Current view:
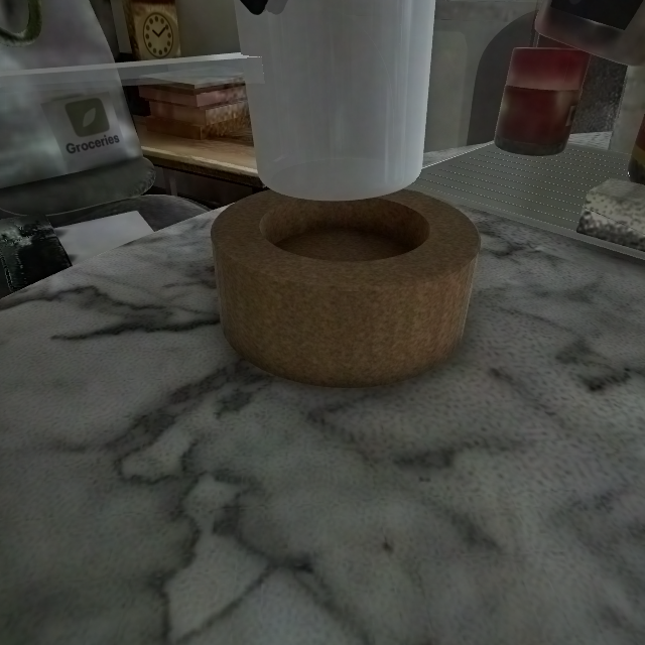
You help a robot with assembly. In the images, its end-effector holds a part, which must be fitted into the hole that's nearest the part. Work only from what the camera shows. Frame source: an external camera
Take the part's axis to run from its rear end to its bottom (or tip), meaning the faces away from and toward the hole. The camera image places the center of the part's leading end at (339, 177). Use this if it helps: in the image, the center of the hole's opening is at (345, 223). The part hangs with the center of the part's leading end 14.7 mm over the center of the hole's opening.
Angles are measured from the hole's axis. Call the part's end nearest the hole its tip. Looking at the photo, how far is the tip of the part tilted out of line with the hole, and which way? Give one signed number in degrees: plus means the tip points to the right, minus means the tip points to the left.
3.1°
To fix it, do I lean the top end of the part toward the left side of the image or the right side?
Right side
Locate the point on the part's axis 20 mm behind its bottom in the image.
(338, 99)
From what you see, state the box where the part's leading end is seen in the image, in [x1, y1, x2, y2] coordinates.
[261, 156, 418, 204]
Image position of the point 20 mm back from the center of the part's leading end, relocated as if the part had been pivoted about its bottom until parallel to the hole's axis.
(342, 99)
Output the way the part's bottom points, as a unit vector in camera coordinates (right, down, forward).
[0.04, 0.84, 0.54]
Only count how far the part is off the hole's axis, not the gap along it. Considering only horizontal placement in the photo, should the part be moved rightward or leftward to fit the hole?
It should be moved rightward.
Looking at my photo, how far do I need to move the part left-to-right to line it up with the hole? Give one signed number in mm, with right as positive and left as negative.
+2.0 mm
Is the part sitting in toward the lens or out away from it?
in
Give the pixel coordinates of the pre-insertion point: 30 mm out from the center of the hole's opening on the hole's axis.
(349, 116)
